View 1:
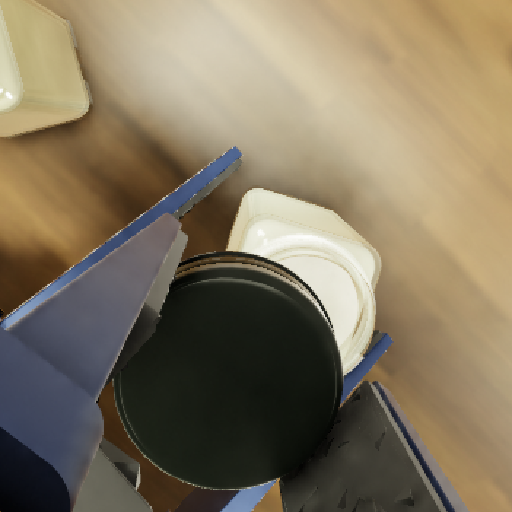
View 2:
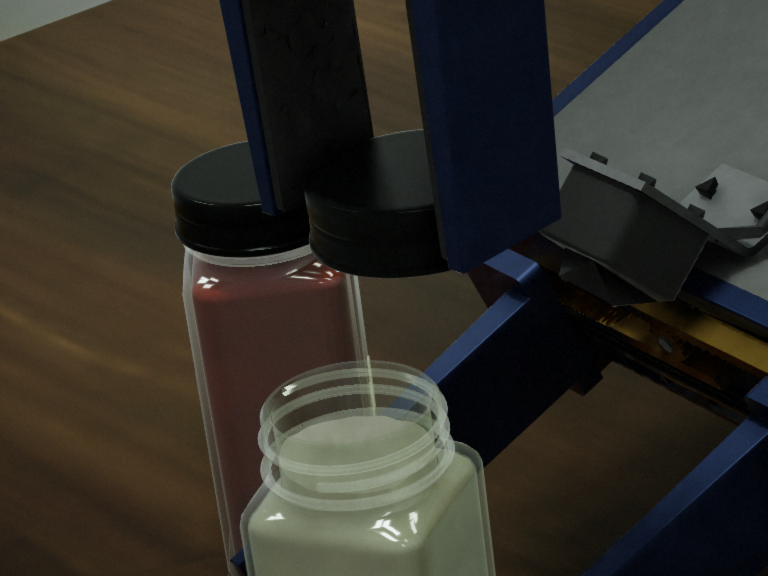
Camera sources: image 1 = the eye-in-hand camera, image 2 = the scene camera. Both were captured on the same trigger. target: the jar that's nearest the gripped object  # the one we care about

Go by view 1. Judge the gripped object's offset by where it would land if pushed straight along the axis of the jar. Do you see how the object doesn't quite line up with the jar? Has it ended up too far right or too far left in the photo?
It's ended up too far left.

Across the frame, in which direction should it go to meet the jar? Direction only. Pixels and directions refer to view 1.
right

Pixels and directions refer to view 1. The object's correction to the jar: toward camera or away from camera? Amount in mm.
Away from camera, 6 mm.

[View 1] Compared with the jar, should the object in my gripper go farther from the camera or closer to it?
It should go farther from the camera.
